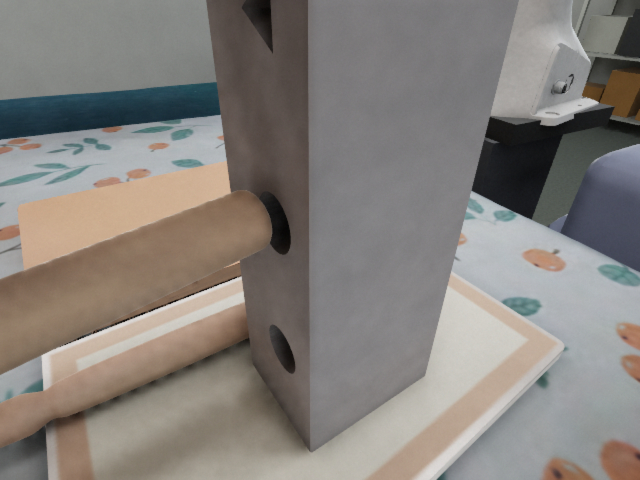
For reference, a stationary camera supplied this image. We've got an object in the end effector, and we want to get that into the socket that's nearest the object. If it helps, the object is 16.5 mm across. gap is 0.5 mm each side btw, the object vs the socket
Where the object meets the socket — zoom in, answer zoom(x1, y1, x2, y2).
zoom(0, 0, 370, 370)
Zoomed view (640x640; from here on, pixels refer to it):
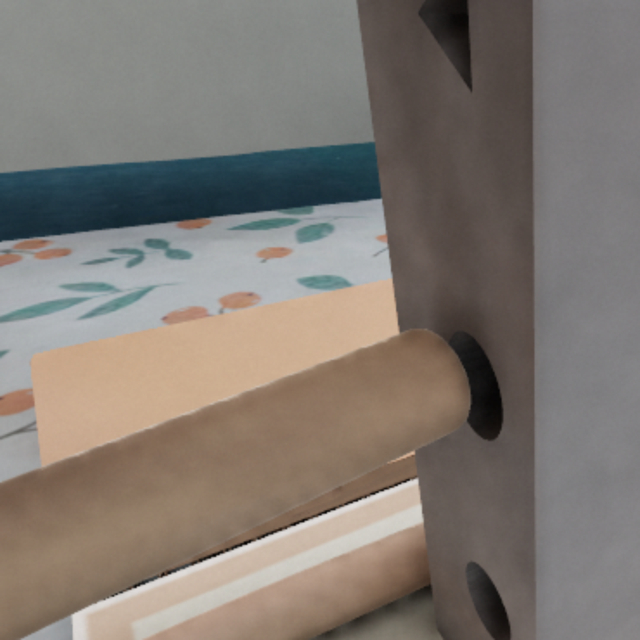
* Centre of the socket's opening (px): (473,386)
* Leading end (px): (455,371)
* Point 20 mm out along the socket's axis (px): (347,426)
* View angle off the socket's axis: 67 degrees
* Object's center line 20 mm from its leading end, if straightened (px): (326,409)
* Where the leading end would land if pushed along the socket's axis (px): (465,368)
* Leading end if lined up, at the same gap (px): (463,389)

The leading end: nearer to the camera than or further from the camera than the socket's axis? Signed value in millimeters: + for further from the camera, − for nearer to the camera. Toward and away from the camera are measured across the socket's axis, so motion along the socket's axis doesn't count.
0.9

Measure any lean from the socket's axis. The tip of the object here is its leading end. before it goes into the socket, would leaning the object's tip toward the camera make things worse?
no

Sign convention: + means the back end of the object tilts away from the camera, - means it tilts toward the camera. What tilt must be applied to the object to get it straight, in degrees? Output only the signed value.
+2
